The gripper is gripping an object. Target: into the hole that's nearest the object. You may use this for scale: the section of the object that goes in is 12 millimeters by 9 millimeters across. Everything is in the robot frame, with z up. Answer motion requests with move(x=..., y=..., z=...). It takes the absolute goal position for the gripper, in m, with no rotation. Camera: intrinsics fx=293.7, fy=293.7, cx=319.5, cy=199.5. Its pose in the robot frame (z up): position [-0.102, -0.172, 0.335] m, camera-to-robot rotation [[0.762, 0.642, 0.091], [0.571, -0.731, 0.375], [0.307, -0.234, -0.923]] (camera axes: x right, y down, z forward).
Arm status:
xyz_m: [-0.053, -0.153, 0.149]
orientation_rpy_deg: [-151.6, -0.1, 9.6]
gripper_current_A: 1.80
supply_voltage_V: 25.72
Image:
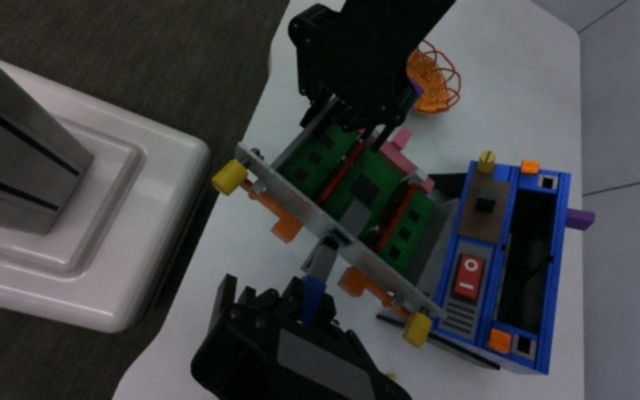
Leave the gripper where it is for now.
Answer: move(x=-0.053, y=-0.153, z=0.149)
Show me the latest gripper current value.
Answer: 1.80 A
